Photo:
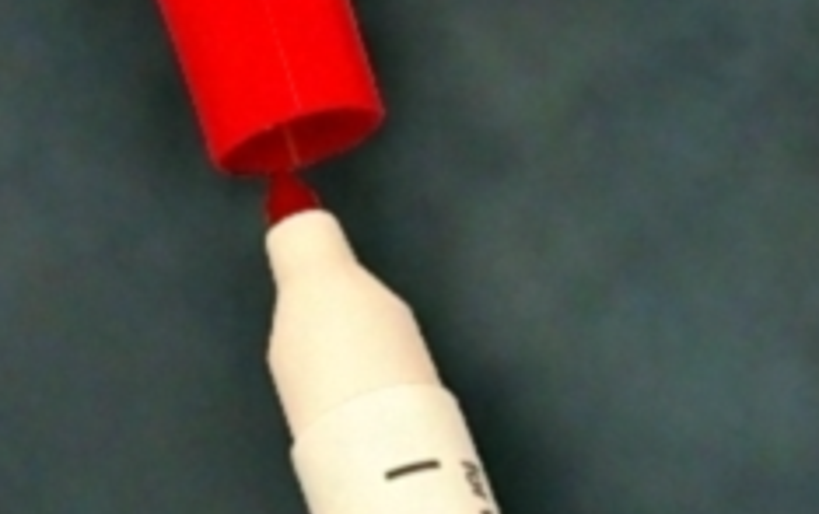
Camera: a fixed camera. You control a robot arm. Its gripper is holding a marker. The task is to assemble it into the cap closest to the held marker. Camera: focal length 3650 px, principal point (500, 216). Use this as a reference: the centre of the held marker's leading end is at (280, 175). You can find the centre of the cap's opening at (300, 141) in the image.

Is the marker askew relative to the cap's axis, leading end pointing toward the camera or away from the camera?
away

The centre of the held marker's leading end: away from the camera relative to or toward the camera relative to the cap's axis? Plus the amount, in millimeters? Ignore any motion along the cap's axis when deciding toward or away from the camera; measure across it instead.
0.2 mm toward

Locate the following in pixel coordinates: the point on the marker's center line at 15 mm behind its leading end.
(333, 319)

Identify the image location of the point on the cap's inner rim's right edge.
(373, 118)

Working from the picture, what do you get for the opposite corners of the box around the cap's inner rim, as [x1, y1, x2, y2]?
[226, 109, 373, 172]

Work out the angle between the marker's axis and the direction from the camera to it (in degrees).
60

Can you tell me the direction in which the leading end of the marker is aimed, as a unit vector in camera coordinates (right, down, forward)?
[-0.33, -0.81, 0.48]

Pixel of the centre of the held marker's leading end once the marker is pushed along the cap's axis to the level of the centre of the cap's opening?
(271, 149)
